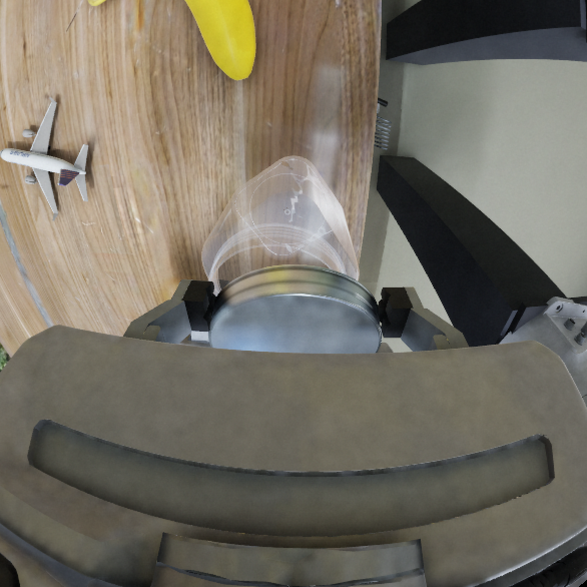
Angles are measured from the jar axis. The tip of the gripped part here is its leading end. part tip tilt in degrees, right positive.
-2

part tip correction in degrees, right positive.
2

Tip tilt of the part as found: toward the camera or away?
As found, the tip is tilted 10° toward the camera.

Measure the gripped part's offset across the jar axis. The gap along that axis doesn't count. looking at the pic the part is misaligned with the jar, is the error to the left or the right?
to the right

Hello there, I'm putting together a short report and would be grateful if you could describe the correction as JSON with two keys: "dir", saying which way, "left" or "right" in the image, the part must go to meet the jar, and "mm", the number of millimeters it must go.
{"dir": "left", "mm": 11}
